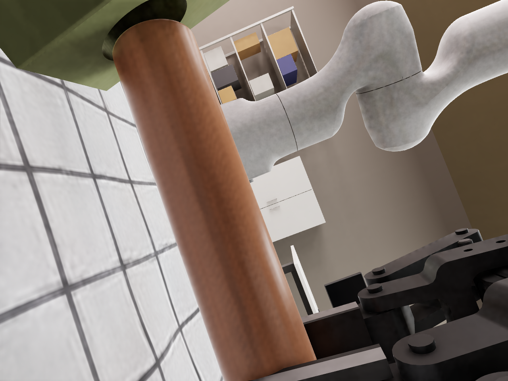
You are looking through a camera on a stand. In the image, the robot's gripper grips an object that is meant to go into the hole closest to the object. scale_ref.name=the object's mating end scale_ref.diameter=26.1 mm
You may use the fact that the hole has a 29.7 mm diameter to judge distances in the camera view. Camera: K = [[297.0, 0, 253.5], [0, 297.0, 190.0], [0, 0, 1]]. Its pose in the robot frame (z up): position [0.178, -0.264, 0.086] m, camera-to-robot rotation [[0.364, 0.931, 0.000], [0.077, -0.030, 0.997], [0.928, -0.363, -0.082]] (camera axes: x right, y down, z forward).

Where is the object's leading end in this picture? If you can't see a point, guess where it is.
(154, 47)

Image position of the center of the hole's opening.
(146, 30)

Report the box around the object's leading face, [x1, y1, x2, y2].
[111, 16, 194, 72]

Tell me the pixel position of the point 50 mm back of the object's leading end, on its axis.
(208, 195)

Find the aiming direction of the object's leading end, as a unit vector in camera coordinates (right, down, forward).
[-0.35, -0.93, 0.10]

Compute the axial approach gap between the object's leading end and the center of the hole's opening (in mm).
4.3 mm

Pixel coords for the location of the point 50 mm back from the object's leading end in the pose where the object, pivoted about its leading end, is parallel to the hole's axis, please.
(244, 176)

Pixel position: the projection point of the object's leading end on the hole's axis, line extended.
(155, 43)

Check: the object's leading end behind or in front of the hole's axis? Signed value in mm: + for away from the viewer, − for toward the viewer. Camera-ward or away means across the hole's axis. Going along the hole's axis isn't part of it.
3.1

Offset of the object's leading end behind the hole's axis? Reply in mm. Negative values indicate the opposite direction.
3.1

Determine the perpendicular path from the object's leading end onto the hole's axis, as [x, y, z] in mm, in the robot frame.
[0.4, -2.9, 1.3]

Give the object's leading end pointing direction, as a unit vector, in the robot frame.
[-0.99, 0.10, 0.00]

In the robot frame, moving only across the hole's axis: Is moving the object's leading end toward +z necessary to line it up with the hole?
Yes

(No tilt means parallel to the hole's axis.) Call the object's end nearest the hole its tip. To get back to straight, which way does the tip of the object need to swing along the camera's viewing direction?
Toward the camera

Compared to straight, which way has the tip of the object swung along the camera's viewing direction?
Away from the camera

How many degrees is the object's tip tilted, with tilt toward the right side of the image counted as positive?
14°

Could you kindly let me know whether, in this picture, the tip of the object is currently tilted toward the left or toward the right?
The tip is tilted toward the right.
